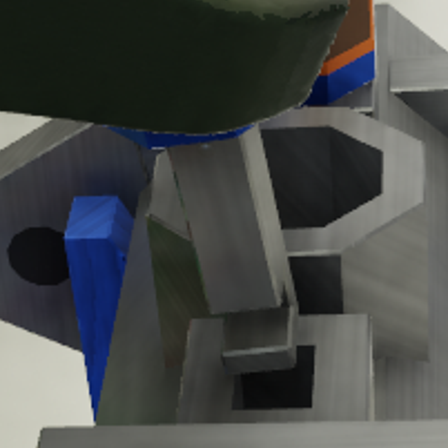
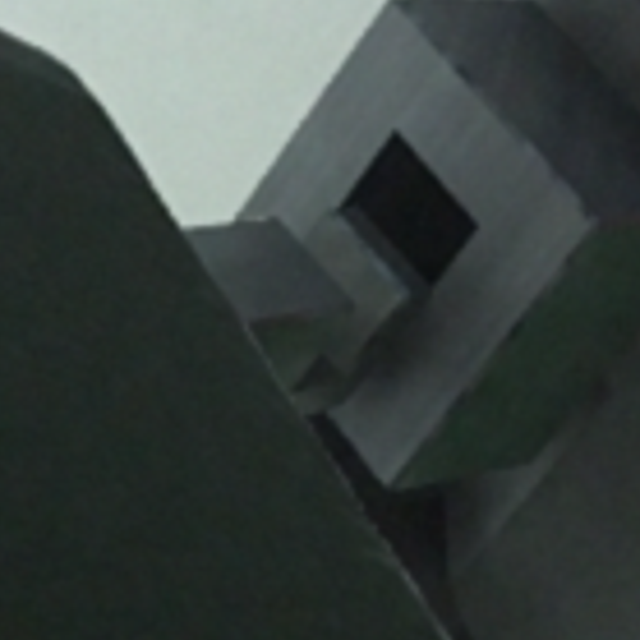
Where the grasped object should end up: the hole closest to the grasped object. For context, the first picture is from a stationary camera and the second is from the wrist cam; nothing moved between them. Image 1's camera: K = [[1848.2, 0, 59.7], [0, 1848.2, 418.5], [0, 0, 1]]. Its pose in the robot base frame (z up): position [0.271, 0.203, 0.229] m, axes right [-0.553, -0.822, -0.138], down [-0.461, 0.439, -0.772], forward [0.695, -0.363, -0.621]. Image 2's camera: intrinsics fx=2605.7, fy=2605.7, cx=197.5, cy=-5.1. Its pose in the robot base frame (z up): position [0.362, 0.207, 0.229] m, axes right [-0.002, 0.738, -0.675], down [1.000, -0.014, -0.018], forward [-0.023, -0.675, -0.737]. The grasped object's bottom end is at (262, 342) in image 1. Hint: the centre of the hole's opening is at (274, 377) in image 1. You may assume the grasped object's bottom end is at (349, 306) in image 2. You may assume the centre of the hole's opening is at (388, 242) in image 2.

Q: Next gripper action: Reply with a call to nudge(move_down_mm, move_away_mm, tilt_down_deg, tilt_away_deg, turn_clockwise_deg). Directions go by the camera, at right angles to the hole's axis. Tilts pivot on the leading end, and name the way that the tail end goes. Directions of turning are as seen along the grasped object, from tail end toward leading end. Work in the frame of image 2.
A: nudge(-2.8, -1.7, -2, 7, 0)
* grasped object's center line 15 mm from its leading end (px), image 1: (229, 203)
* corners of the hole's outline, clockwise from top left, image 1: (237, 346), (316, 344), (312, 408), (230, 410)
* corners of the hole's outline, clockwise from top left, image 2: (395, 126), (481, 226), (381, 357), (300, 257)
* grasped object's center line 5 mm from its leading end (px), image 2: (291, 316)
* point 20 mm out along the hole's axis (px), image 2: (92, 266)
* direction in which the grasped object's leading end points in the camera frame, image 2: [0.58, 0.00, 0.82]
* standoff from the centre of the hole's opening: 1.3 mm
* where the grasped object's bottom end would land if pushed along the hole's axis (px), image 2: (366, 304)
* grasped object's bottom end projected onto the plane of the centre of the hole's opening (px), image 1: (263, 354)
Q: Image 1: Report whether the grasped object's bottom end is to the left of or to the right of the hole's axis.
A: left
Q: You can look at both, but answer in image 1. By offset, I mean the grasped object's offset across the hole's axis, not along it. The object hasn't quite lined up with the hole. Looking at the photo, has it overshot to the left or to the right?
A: It has overshot to the left.
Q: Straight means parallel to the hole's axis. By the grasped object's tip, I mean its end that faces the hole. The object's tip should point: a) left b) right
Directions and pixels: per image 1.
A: a
